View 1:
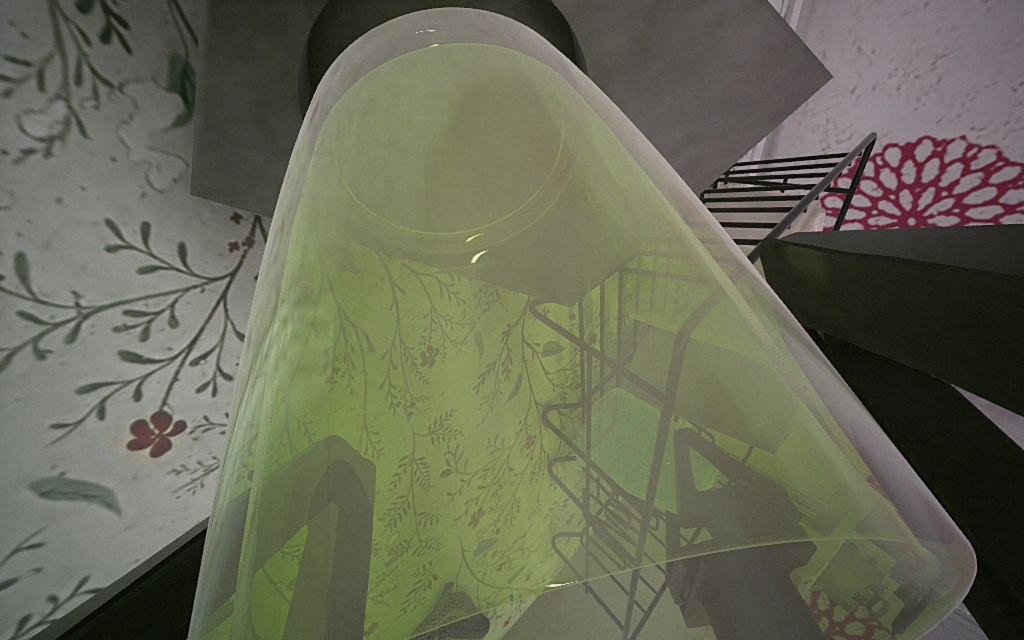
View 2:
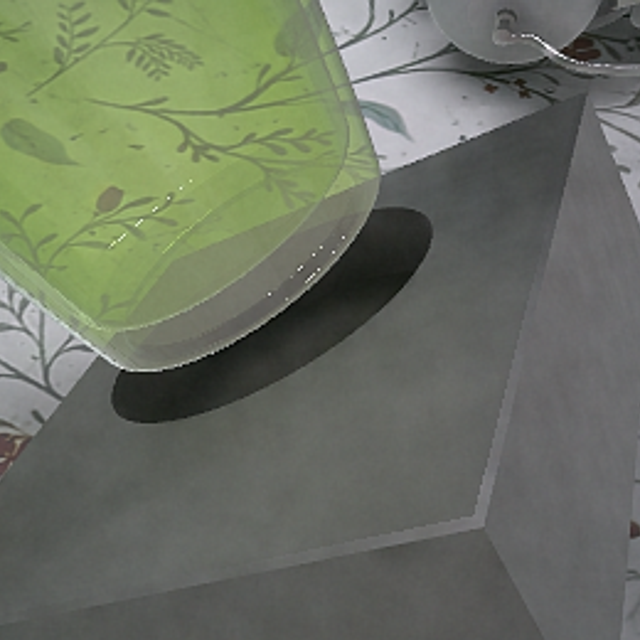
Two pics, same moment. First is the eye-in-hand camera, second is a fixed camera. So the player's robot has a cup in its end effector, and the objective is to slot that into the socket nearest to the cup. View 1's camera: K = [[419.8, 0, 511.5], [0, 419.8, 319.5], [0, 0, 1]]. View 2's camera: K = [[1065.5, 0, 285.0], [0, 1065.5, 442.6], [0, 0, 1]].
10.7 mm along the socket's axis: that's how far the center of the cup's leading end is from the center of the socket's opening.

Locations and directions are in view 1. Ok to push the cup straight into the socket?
No. Tilt the cup's back end 6 deg left and 5 deg to the near side, pivoting on its leading end. Then guide it straight in.
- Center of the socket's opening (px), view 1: x=452, y=130
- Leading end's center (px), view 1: x=454, y=154
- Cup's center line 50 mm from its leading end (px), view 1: x=501, y=343
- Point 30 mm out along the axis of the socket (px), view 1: x=461, y=212
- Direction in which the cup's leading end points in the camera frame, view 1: [-0.23, -0.85, 0.46]
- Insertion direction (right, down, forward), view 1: [-0.14, -0.82, 0.56]
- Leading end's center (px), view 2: x=240, y=259
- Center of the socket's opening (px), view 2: x=265, y=308
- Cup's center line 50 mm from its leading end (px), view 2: x=67, y=24
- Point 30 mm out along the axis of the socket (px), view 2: x=183, y=169
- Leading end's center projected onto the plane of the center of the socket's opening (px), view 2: x=268, y=306
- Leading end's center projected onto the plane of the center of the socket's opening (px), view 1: x=451, y=128
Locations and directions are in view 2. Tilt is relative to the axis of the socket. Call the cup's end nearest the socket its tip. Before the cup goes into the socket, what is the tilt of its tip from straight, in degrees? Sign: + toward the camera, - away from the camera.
-6°
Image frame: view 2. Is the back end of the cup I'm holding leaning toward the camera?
Yes.
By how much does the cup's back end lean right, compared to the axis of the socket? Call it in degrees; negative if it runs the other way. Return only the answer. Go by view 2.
-5
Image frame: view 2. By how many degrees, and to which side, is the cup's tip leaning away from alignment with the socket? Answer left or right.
5 degrees, right
